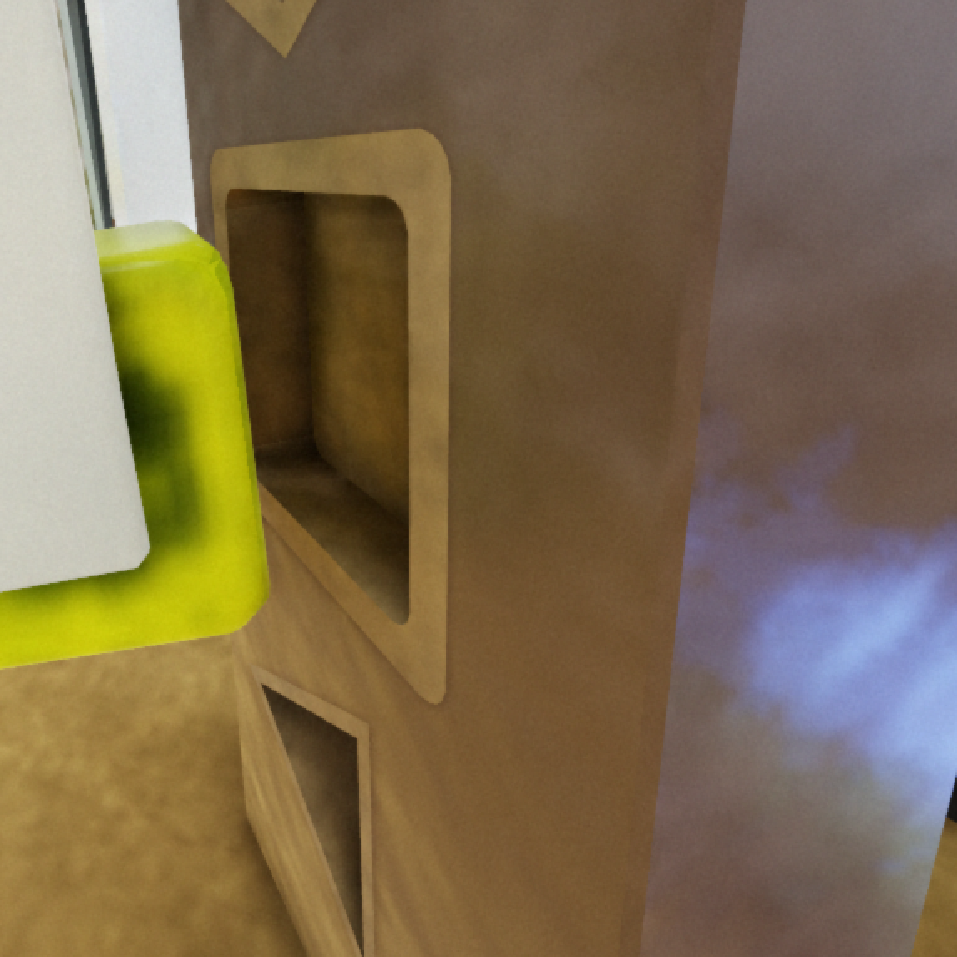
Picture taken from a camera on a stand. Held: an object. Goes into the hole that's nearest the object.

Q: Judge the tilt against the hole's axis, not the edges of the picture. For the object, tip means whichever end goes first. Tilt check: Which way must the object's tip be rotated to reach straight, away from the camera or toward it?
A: The tip must be rotated 12° away from the camera.

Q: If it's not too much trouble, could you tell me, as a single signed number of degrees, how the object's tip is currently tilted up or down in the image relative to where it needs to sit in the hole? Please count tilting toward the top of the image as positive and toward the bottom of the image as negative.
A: -2°
